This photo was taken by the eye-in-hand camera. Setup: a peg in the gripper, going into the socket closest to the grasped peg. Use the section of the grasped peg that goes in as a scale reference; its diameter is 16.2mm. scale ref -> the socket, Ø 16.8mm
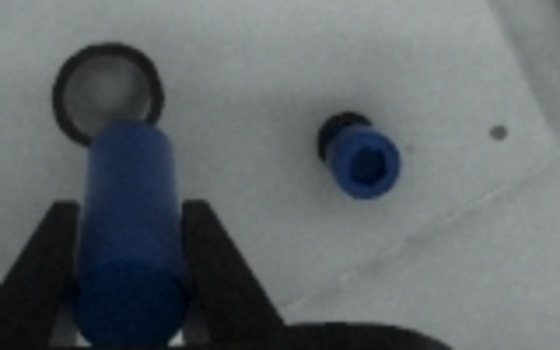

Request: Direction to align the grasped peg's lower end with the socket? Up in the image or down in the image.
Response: up

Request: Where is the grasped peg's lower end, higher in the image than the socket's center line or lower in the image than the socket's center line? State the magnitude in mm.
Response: 8.7 mm lower
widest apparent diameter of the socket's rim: 88 px
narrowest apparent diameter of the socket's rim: 85 px
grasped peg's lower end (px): (131, 158)
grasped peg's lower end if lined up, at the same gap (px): (107, 113)

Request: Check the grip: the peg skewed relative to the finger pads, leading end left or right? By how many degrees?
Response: 0°
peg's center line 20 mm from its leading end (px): (130, 209)

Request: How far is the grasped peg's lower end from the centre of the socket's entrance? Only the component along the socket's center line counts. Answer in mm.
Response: Can't tell exactly from nearly end-on: about 0 to 19 mm. A side view would help.

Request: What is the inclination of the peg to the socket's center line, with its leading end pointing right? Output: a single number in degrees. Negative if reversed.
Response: 1
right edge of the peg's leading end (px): (174, 158)
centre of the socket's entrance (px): (107, 98)
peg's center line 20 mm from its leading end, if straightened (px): (133, 187)
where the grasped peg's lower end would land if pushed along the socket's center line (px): (129, 141)

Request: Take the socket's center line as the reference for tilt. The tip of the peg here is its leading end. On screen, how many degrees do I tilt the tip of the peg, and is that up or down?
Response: 11°, down
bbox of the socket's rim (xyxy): [63, 55, 151, 140]
